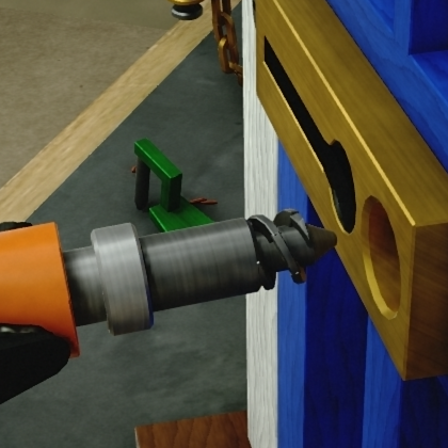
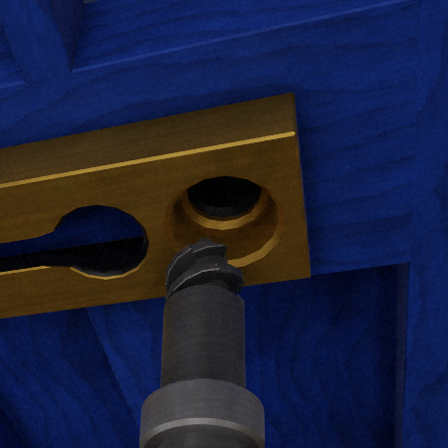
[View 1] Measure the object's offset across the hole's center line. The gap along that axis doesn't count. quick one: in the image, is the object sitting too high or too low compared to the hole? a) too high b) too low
a
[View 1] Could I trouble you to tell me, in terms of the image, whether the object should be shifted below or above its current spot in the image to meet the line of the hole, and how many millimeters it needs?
Below, 3.9 mm
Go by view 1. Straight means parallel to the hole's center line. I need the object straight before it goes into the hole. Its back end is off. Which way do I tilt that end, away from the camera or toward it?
Toward the camera.
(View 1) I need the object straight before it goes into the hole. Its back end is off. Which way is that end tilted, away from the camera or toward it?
Away from the camera.
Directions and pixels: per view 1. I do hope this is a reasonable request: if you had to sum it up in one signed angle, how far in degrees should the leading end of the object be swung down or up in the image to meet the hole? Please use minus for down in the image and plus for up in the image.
-3°
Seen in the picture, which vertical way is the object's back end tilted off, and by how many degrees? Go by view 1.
Down, 3°
